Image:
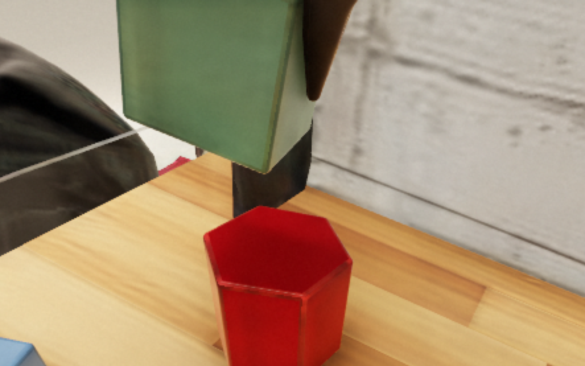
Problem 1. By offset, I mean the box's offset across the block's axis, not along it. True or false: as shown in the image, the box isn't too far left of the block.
False
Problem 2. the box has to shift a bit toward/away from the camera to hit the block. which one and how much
away, 1 mm
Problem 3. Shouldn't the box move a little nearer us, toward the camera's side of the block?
No
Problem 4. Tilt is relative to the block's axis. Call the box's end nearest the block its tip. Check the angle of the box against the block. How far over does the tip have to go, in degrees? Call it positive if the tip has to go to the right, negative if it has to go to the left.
+10°
